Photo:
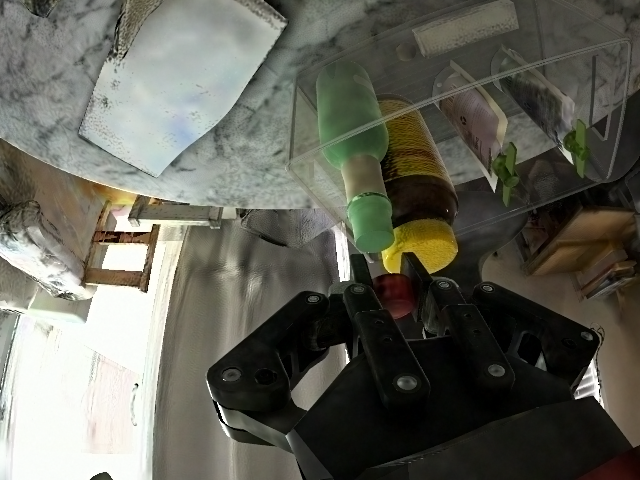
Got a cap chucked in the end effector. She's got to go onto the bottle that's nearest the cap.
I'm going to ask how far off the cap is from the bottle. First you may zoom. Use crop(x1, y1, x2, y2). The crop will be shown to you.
crop(310, 180, 450, 320)
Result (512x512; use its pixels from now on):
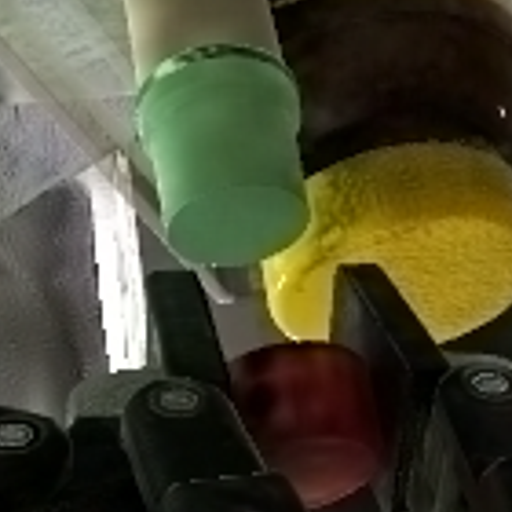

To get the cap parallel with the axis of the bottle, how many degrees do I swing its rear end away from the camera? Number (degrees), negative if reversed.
5

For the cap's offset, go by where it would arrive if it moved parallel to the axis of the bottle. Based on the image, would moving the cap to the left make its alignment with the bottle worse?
No

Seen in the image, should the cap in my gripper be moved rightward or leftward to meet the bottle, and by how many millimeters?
Leftward, 2.3 mm

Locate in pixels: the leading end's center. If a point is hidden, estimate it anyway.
(282, 388)

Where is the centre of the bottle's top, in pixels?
(238, 227)

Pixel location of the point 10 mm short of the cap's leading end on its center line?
(294, 453)

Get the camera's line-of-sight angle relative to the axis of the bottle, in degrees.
57 degrees

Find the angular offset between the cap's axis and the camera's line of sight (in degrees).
60 degrees

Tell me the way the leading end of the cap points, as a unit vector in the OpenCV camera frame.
[-0.04, -0.76, 0.64]

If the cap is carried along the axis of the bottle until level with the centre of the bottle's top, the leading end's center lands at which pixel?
(254, 226)
